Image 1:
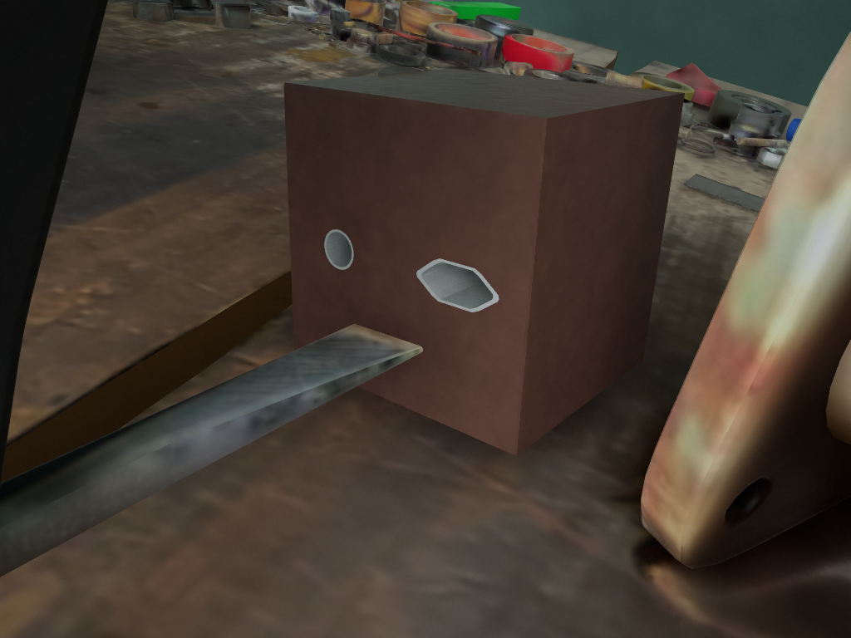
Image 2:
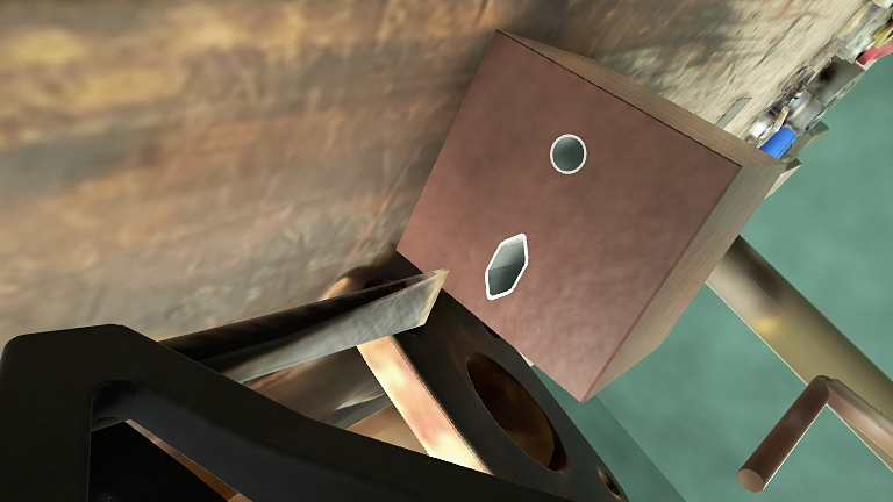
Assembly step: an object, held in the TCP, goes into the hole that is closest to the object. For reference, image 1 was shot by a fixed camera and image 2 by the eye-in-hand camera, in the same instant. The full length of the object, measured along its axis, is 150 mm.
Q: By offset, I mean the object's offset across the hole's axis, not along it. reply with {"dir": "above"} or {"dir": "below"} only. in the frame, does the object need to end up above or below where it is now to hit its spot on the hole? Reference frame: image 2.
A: {"dir": "above"}

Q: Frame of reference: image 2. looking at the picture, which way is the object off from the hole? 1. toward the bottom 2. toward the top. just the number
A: 1

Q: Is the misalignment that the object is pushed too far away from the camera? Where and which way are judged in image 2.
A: Yes
